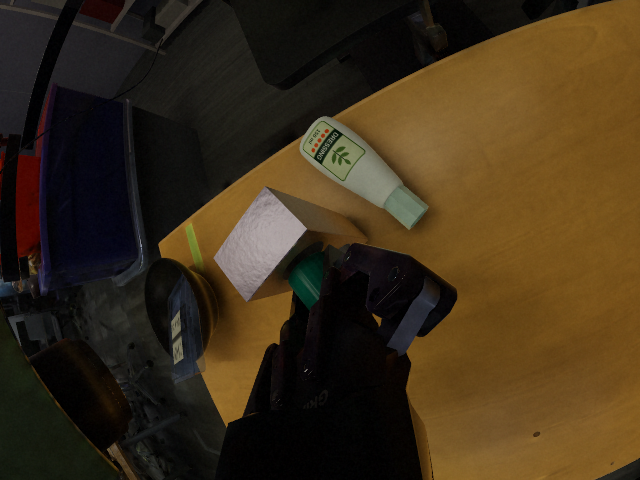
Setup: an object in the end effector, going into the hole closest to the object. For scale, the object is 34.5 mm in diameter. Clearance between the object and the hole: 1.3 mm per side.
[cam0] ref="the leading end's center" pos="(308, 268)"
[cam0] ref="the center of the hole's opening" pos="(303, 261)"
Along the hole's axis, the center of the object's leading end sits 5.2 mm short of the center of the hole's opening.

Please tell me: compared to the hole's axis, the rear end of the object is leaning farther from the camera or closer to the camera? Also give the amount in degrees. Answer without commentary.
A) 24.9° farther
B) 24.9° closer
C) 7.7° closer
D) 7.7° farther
C
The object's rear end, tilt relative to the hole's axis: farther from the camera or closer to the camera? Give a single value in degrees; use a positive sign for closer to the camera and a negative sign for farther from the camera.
+7.7
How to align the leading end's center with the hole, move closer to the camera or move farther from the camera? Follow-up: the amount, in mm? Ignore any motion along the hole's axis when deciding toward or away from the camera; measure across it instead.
Hard to tell from this view: somewhere between 9 mm closer and 2 mm farther. I'd look again from closer, or from another side.
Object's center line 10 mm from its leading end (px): (316, 278)
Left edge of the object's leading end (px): (288, 283)
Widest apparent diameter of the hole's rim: 54 px
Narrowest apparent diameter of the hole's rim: 16 px
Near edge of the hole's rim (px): (297, 254)
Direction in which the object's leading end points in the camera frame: [-0.59, -0.68, 0.44]
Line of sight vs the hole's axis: 73.0°
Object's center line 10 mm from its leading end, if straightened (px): (317, 278)
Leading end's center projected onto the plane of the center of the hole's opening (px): (303, 262)
